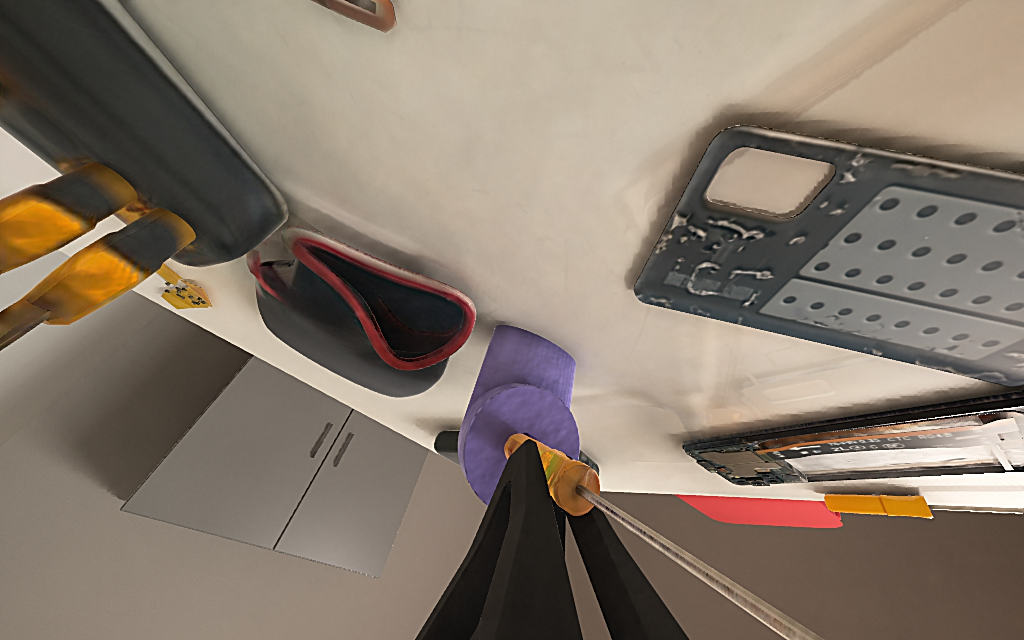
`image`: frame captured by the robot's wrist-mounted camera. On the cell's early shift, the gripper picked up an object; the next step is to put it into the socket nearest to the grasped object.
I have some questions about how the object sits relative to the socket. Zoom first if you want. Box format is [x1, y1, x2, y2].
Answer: [450, 390, 560, 500]
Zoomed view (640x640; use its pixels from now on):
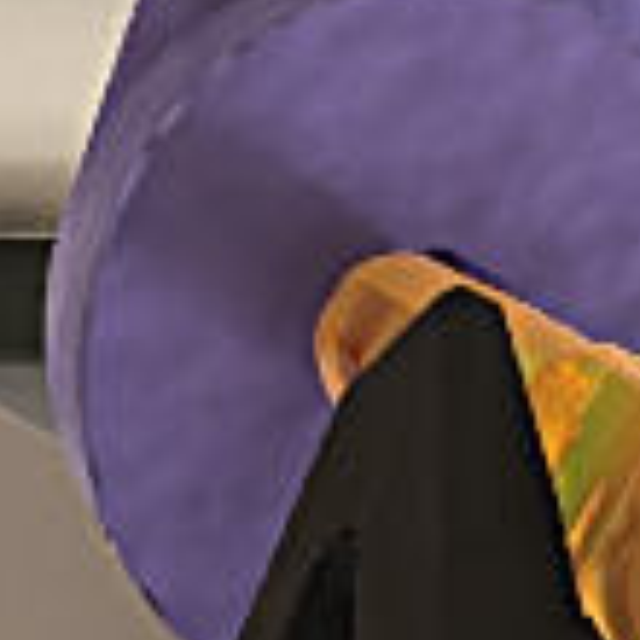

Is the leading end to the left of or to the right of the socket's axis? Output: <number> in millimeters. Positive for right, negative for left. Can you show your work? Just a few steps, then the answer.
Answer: Leading end at (386, 333), socket at (438, 341)
Gap along the axis ≈ 0.8 mm
Pushed straight in, it lands at (382, 330)
Its miss has a component of 56.3 px left
Scale that way ≈ 12.48 px/mm
Offset = 56.3 / 12.48 = 4.5 mm
Answer: -4.5

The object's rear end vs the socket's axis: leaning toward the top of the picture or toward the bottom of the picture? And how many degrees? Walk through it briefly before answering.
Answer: Leading end at (386, 333)
30 mm back along its center line: (553, 445)
If it were straight, that would be at (551, 452)
The difference has a component of 6.6 px toward the top of the picture
At about 17.34 px/mm, that's 6.6 / 17.34 = 0.4 mm
Its rear end leans asin(0.4 / 30) = 1° that way, so its leading end points toward the bottom of the picture
Answer: Up, 1°
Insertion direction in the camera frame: [-0.32, 0.12, 0.94]
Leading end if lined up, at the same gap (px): (442, 344)
